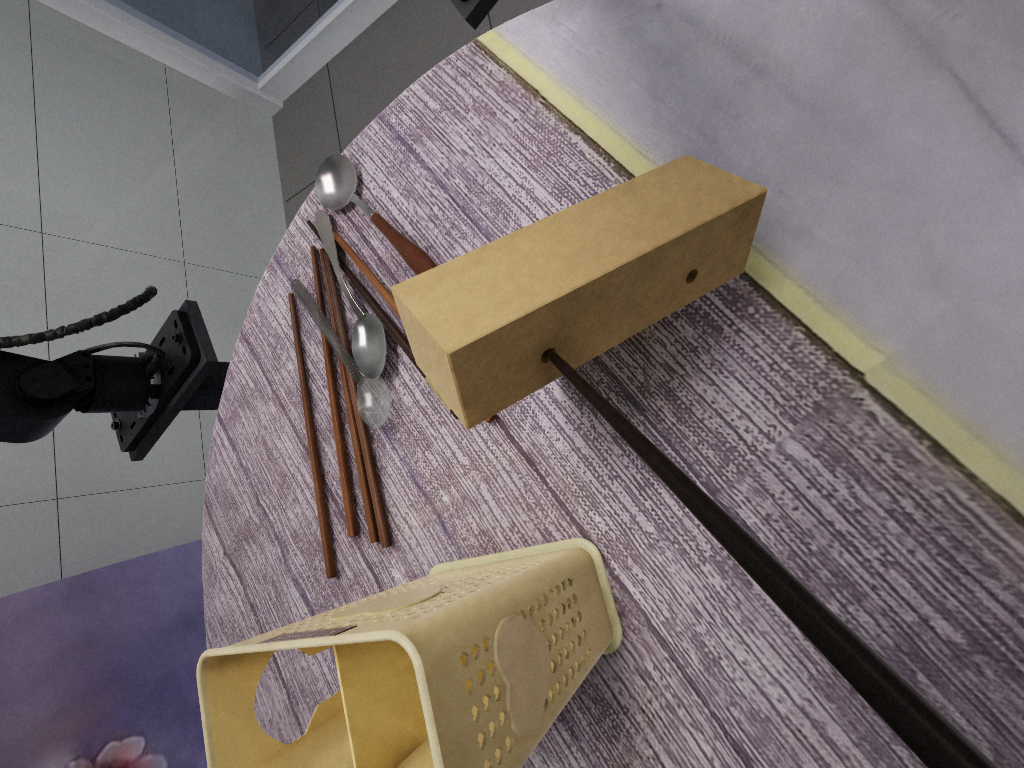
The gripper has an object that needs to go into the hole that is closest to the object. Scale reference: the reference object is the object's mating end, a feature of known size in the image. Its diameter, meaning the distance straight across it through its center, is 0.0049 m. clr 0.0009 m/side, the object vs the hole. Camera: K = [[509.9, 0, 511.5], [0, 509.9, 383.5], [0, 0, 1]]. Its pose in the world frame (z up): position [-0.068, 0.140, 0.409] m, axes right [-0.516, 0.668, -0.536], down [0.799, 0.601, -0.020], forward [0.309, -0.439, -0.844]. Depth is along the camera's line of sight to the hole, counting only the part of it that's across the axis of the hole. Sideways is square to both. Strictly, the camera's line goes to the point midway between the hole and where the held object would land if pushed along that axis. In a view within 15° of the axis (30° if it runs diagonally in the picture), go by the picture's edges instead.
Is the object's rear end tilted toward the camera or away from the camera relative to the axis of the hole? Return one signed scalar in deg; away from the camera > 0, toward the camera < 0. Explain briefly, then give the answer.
If it were straight, the object would be seen about 54° from end-on
It's seen about 40° from end-on
Its rear end leans 54 - 40 = 14° toward the camera, so its leading end points away from the camera
Answer: -14
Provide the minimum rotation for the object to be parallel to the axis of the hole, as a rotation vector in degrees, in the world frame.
[-14, 1, -3]
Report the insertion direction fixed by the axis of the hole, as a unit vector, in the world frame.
[0.00, -0.98, -0.20]
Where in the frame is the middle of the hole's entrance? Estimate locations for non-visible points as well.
(548, 355)
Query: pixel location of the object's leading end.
(551, 355)
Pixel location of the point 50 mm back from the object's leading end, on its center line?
(630, 434)
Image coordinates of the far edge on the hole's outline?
(552, 359)
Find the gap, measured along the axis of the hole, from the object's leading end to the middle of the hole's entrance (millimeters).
1.3 mm
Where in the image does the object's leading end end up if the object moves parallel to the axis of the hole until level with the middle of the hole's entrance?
(549, 353)
